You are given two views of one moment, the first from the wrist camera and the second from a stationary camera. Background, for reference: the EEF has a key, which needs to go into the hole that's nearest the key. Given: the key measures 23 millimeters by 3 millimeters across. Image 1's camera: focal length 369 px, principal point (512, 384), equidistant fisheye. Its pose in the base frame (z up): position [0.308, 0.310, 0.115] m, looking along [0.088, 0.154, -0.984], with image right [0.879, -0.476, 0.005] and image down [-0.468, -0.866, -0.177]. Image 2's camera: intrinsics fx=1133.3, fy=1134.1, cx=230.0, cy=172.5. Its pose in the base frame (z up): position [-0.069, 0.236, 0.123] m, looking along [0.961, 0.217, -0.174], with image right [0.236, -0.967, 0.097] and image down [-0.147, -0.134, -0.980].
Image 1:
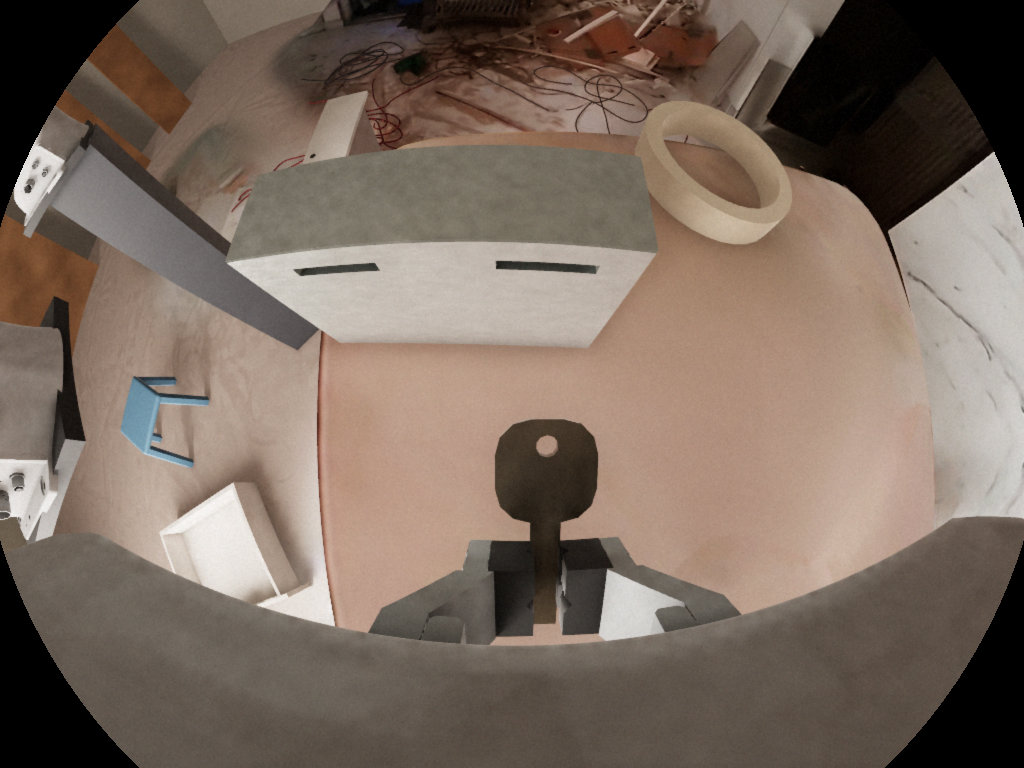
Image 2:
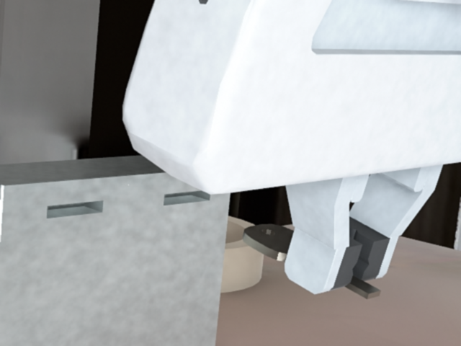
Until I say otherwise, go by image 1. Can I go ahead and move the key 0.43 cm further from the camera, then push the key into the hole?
Not yet. That move goes the wrong way. Tilt the key's tail end 11 degrees nearer to the camera, pivoting on its leading end. Move the key 0.43 cm nearer to the camera. Then guide it straight in.
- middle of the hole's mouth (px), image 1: (547, 266)
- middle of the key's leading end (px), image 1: (546, 418)
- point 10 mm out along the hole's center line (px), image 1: (547, 305)
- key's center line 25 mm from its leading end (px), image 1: (545, 524)
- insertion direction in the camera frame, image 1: [0.03, -0.98, 0.18]
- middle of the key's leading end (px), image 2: (255, 229)
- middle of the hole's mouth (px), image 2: (187, 197)
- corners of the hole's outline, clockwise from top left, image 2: (164, 194), (210, 189), (209, 200), (163, 205)
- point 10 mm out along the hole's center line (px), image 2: (206, 203)
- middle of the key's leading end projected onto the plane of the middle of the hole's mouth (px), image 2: (187, 208)
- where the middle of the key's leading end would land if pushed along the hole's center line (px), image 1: (548, 275)

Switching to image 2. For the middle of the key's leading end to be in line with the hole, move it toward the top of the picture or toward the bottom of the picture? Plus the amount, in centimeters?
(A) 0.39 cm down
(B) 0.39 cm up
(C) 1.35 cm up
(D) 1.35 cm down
B

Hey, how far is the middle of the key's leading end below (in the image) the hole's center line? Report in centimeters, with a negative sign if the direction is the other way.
0.39

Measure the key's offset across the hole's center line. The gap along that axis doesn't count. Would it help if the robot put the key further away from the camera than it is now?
No

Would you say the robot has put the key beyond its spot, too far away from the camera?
Yes
